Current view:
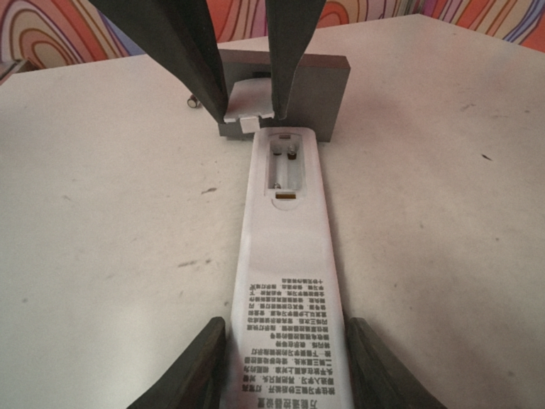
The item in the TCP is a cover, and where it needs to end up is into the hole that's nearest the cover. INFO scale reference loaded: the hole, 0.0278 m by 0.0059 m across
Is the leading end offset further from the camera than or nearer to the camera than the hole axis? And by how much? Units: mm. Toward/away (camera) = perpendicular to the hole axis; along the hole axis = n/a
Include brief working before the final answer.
Leading end at (253, 80), hole at (272, 77)
Gap along the axis ≈ 1.3 mm
Pushed straight in, it lands at (253, 79)
Its miss has a component of 7.4 px further from the camera
Scale that way ≈ 1.54 px/mm
Offset = 7.4 / 1.54 = 4.8 mm
=> Further, 4.8 mm
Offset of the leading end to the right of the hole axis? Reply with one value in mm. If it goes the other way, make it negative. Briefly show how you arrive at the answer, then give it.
Leading end at (253, 80), hole at (272, 77)
Gap along the axis ≈ 1.3 mm
Pushed straight in, it lands at (253, 79)
Its miss has a component of 18.6 px to the left
Scale that way ≈ 1.47 px/mm
Offset = 18.6 / 1.47 = 12.7 mm
=> -12.7
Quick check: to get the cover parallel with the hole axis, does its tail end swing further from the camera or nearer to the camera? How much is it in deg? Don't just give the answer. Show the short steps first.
If it were straight, the cover would be seen about 24° from end-on
It's seen about 16° from end-on
Its tail end leans 24 - 16 = 8° nearer to the camera, so its leading end points further from the camera
=> Further, 8°
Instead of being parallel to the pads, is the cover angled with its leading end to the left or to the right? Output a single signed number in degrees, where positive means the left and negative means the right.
0
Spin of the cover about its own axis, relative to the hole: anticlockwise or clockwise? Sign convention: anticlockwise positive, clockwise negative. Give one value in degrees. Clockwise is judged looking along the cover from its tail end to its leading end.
8
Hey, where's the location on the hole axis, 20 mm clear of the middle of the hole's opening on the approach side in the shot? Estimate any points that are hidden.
(271, 90)
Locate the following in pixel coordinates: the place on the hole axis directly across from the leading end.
(272, 77)
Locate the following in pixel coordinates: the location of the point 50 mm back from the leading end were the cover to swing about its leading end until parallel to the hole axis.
(244, 120)
